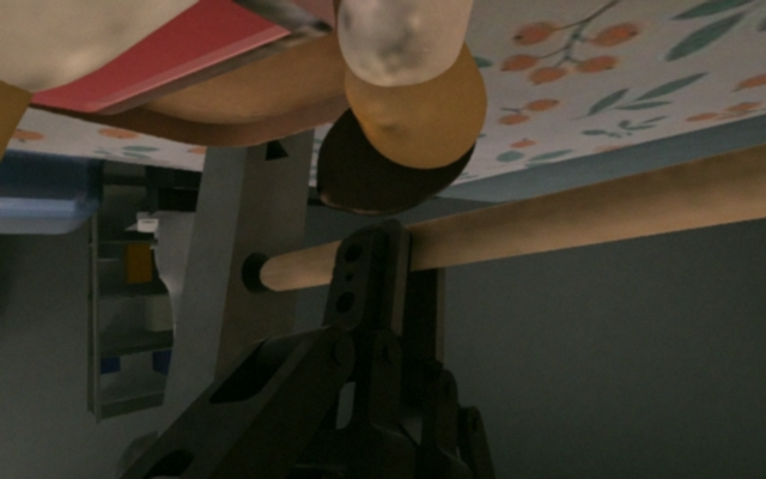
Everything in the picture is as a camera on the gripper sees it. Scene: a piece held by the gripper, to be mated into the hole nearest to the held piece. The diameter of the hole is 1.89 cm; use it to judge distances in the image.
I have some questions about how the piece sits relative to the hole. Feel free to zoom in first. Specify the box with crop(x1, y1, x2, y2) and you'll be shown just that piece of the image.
crop(180, 200, 360, 380)
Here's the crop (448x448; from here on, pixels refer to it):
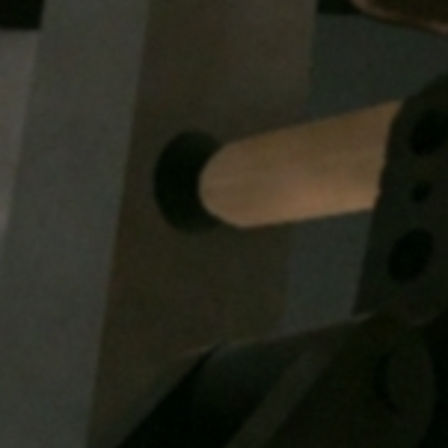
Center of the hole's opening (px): (196, 183)
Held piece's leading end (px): (222, 188)
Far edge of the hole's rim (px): (237, 180)
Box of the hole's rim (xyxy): [153, 131, 237, 235]
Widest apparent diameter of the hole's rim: 104 px
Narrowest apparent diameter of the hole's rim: 83 px
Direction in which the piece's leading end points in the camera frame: [-0.80, 0.18, 0.58]
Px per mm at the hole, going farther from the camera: 4.4
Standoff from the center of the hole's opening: 12.0 mm
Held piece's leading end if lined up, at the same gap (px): (241, 179)
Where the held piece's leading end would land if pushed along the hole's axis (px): (178, 191)
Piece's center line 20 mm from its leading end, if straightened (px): (305, 182)
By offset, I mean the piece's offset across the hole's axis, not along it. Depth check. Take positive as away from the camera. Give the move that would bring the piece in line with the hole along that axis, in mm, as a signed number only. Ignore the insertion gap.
+4.3
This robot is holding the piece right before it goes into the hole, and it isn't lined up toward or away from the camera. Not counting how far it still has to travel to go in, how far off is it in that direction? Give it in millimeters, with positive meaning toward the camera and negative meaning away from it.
+4.3 mm
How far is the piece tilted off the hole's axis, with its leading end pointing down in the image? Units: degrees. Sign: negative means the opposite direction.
4.8
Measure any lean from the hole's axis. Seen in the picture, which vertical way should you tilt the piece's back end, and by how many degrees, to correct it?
Down, 4.8°
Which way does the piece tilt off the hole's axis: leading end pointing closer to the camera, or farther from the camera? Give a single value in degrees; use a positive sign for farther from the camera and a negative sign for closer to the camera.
1.1
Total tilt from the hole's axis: 4.9°
